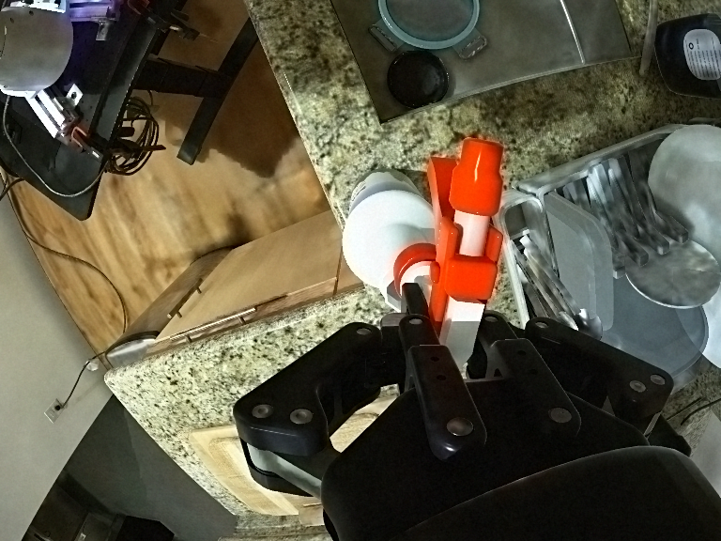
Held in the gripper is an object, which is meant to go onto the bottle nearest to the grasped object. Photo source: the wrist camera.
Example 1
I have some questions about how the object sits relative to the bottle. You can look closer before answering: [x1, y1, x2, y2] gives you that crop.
[310, 170, 540, 400]
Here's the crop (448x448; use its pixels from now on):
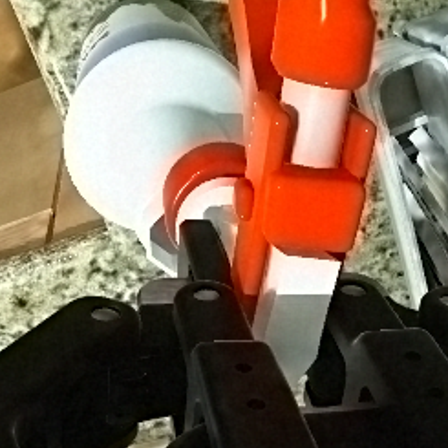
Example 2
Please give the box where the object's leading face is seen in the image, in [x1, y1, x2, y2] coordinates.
[162, 141, 274, 245]
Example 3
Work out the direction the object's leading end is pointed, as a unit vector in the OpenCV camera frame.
[0.01, -0.42, 0.91]
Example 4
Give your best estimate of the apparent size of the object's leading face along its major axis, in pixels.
114 px
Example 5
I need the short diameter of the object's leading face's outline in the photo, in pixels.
102 px
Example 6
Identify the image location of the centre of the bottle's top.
[187, 239]
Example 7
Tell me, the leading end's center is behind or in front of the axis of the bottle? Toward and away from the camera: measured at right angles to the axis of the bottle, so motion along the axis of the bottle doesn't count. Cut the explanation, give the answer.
In front
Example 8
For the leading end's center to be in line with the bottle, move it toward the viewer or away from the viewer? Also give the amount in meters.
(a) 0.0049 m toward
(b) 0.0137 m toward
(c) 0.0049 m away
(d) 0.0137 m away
d
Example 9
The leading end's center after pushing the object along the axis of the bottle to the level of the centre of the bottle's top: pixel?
[216, 188]
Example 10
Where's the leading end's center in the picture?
[218, 195]
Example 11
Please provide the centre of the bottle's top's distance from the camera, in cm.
21.6 cm
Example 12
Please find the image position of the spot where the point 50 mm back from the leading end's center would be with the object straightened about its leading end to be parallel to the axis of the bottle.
[250, 285]
